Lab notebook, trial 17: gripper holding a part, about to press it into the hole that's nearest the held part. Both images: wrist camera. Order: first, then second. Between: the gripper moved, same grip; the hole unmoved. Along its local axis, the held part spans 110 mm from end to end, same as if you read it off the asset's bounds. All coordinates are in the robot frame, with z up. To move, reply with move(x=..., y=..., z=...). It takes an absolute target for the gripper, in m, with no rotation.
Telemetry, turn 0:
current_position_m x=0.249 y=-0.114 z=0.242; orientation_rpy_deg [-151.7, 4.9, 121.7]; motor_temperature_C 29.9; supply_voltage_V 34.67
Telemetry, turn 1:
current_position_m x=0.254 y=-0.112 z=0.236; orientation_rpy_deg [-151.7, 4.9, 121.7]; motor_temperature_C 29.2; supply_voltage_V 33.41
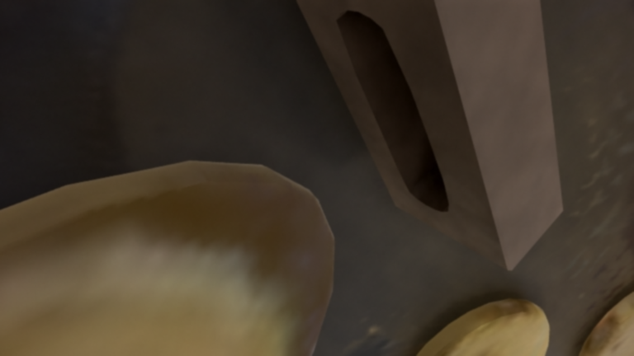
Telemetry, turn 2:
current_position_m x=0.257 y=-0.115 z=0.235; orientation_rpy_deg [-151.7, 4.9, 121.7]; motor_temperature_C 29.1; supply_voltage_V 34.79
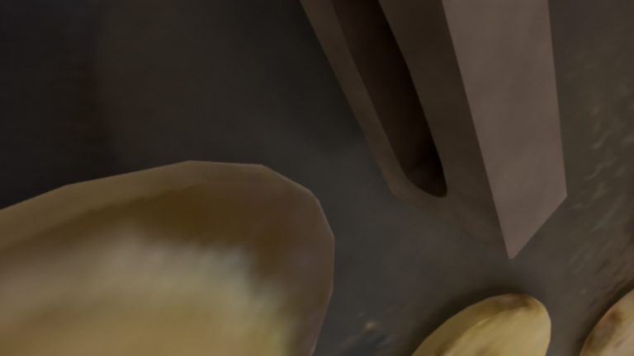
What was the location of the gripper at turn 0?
x=0.249 y=-0.114 z=0.242
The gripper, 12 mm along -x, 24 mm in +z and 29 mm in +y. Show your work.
Now at x=0.257 y=-0.115 z=0.235
Move by x=-0.012 y=0.029 z=0.024
x: 0.257 - 0.012 = 0.245
y: -0.115 + 0.029 = -0.086
z: 0.235 + 0.024 = 0.259
Answer: move(x=0.245, y=-0.086, z=0.259)
